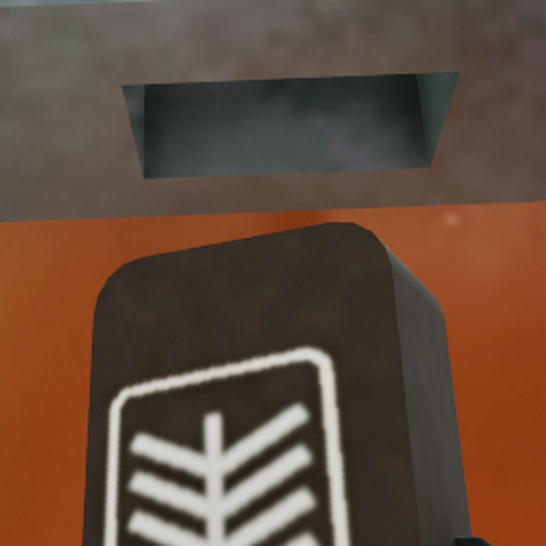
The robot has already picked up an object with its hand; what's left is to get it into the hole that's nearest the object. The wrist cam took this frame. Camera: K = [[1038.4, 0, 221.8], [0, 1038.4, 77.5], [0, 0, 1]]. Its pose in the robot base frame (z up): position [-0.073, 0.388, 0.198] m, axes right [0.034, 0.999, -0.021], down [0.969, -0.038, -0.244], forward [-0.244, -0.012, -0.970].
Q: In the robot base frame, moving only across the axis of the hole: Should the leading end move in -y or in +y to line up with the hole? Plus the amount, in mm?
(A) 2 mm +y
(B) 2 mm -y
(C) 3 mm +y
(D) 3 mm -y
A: C

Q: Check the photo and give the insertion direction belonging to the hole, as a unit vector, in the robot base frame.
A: [-0.96, 0.00, -0.28]

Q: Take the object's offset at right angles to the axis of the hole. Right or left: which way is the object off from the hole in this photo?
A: It's off to the left.

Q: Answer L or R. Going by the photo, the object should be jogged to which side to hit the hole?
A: R

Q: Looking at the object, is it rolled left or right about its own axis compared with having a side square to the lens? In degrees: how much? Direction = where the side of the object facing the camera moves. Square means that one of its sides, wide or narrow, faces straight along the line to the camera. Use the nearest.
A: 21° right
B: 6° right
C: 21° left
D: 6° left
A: C

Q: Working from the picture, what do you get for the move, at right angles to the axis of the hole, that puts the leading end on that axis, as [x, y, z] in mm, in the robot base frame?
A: [0.0, 3.2, -0.1]

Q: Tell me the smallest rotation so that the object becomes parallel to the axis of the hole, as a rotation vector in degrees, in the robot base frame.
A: [0, -1, 0]

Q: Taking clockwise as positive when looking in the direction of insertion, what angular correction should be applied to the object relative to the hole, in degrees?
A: 23°

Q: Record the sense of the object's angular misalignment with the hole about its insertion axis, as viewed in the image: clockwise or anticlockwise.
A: anticlockwise
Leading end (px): (270, 268)
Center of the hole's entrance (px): (288, 130)
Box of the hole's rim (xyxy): [121, 71, 460, 178]
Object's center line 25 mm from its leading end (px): (282, 495)
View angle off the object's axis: 72°
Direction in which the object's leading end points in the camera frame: [-0.03, -0.88, 0.48]

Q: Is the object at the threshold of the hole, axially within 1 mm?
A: No
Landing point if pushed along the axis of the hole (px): (262, 130)
